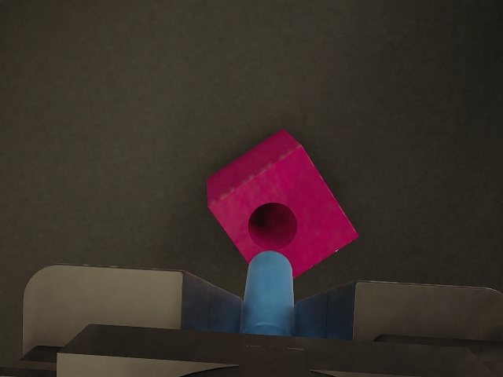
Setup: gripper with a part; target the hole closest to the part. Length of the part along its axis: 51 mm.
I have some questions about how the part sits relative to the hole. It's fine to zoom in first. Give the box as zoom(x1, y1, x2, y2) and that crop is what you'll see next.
zoom(140, 137, 380, 377)
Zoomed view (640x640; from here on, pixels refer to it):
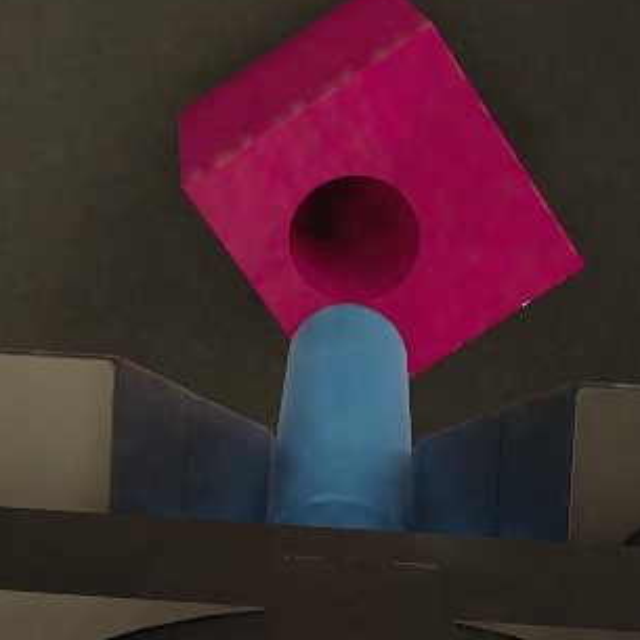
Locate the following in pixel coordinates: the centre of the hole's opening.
(354, 239)
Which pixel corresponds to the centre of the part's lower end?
(348, 356)
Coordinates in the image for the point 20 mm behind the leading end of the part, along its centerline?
(345, 425)
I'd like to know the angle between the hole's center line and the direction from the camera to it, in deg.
19.8
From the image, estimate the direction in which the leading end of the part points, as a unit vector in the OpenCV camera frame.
[0.05, -0.28, 0.96]
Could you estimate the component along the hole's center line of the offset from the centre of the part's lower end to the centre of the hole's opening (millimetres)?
28.9
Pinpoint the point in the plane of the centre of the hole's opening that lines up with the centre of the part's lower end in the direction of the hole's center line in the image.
(325, 283)
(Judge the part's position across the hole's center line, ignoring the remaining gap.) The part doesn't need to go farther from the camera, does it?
No, it doesn't.
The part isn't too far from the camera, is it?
Yes, it is.
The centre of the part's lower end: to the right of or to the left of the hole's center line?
left
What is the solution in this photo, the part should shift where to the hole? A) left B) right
B
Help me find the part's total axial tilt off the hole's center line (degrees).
8.1
